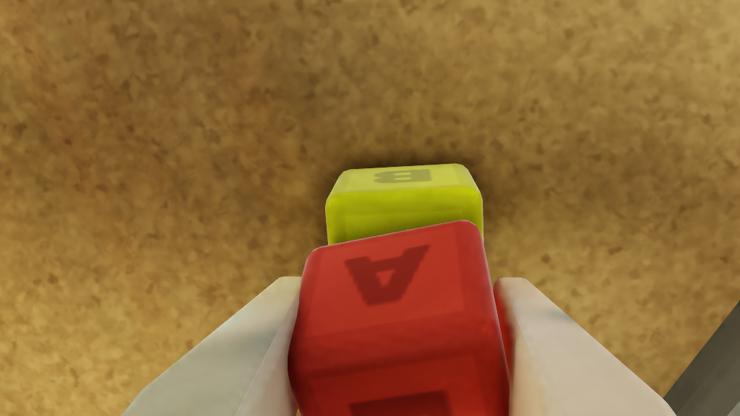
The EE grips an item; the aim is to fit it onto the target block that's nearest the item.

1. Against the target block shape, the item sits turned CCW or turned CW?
CCW

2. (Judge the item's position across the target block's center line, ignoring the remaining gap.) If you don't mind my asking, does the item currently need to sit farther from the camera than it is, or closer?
closer

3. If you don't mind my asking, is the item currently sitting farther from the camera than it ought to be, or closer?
farther

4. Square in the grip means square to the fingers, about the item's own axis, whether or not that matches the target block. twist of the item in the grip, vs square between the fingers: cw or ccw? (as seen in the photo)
ccw

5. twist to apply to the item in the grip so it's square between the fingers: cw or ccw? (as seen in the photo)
cw

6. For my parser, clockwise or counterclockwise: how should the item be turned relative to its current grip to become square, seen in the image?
clockwise

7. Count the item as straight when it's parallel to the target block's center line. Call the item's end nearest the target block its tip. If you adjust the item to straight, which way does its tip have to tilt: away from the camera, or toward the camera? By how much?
Away from the camera, 14 degrees

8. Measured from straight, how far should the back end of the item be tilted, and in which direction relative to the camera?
14°, toward the camera

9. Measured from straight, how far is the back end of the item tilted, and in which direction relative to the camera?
14°, away from the camera
